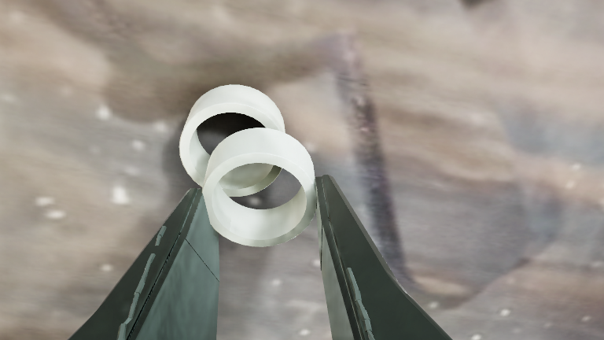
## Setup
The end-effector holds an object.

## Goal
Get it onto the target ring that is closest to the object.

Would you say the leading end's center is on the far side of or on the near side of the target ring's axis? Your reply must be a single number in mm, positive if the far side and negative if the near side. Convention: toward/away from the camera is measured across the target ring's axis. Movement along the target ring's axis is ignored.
3.0
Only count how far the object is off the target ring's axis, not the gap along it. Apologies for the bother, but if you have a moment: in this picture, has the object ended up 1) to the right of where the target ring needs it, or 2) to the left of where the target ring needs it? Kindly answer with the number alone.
1
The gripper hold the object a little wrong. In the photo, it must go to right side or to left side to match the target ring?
Left side
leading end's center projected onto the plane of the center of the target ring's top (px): (261, 168)
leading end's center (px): (261, 174)
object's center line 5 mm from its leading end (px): (260, 188)
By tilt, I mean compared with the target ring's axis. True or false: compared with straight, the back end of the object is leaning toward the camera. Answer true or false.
false
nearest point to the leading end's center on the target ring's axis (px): (232, 158)
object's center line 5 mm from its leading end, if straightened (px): (260, 187)
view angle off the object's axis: 32°
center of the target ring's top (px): (232, 152)
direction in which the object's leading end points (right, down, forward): [-0.04, -0.53, 0.85]
